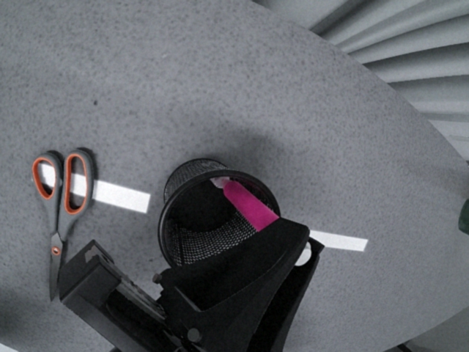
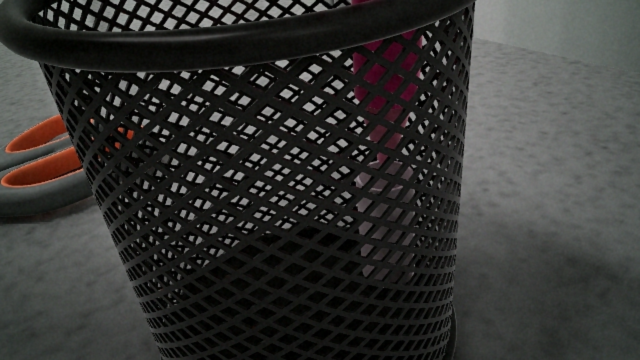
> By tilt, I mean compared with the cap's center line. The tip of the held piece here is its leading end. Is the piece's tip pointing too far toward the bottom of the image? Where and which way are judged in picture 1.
No
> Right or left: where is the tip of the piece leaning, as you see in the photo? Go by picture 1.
left
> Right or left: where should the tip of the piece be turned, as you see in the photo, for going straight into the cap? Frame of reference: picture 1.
right
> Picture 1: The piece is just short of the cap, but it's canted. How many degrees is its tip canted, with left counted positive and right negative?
+7°
